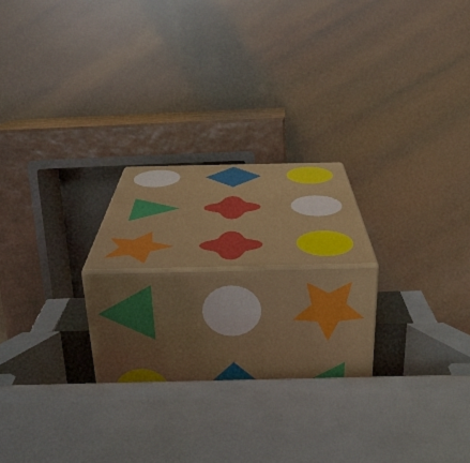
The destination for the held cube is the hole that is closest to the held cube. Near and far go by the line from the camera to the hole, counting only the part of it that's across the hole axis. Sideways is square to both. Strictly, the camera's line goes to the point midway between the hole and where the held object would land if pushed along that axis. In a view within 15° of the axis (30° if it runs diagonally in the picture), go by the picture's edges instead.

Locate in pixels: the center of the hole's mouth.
(149, 265)

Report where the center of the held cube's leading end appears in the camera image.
(236, 260)

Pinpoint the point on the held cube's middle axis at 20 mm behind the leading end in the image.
(236, 299)

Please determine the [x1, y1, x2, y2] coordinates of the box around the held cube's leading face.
[124, 161, 343, 348]

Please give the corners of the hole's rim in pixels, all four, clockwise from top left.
(36, 169), (245, 160), (256, 356), (60, 362)

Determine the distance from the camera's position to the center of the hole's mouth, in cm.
20.4 cm

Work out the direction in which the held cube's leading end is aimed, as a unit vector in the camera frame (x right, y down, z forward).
[-0.02, -0.43, 0.90]

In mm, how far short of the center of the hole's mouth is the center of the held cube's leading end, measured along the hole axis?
8.0 mm

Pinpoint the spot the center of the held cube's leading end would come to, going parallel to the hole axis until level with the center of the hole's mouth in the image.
(238, 251)

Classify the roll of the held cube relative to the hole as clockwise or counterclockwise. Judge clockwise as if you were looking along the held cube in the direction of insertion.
clockwise

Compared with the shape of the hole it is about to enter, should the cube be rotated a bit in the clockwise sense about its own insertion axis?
No

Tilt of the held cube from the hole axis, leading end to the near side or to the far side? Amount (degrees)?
9 degrees to the near side

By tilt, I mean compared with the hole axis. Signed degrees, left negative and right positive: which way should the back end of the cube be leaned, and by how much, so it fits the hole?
-7°

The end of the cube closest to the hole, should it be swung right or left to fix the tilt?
It should be swung right.

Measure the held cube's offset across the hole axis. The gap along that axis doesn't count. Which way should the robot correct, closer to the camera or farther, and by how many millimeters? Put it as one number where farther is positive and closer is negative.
+13.1 mm

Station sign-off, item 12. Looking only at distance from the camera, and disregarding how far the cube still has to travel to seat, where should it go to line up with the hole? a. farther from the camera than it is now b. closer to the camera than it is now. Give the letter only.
a

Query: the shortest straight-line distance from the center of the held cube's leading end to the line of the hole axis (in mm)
25.0
